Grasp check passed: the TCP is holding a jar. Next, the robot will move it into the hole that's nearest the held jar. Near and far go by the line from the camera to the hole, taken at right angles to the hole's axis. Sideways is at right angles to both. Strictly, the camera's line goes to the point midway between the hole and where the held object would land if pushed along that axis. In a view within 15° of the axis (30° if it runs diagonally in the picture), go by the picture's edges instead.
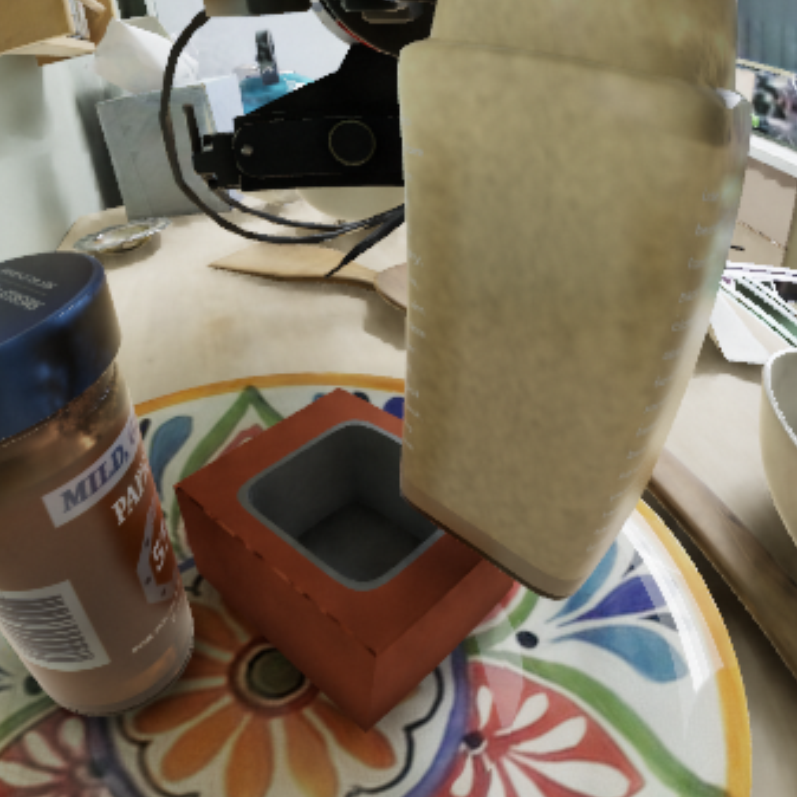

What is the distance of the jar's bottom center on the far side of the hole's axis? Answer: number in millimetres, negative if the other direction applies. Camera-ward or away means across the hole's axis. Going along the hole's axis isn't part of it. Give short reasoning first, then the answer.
Bottom at (525, 492), hole at (359, 492)
Gap along the axis ≈ 19.0 mm
Pushed straight in, it lands at (508, 553)
Its miss has a component of 37.9 px to the near side
Scale that way ≈ 2.96 px/mm
Offset = 37.9 / 2.96 = 12.8 mm
=> -12.8
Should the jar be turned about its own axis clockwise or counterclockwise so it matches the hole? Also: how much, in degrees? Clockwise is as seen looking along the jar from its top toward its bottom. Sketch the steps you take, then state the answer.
Across its bottom, its midline runs from (446, 444) to (609, 548)
Matched to the hole, that would run from (447, 444) to (609, 549)
So it's rolled about 1° counterclockwise
=> clockwise, 1°
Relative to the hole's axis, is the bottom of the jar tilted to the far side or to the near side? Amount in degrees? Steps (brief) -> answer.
If it were straight, the jar would be seen about 50° from end-on
It's seen about 46° from end-on
Its top leans 50 - 46 = 4° to the near side, so its bottom points to the far side
=> far side, 4°
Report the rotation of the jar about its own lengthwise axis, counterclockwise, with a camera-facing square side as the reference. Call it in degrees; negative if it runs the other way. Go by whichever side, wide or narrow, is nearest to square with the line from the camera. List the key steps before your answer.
Across its bottom, its midline runs from (446, 444) to (609, 548)
Square to the camera, that would run from (432, 462) to (618, 525)
So it's rolled about 19° clockwise
=> -19
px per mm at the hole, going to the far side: 2.7
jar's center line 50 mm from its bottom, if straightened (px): (570, 261)
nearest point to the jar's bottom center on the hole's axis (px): (359, 431)
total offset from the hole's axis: 40.7 mm
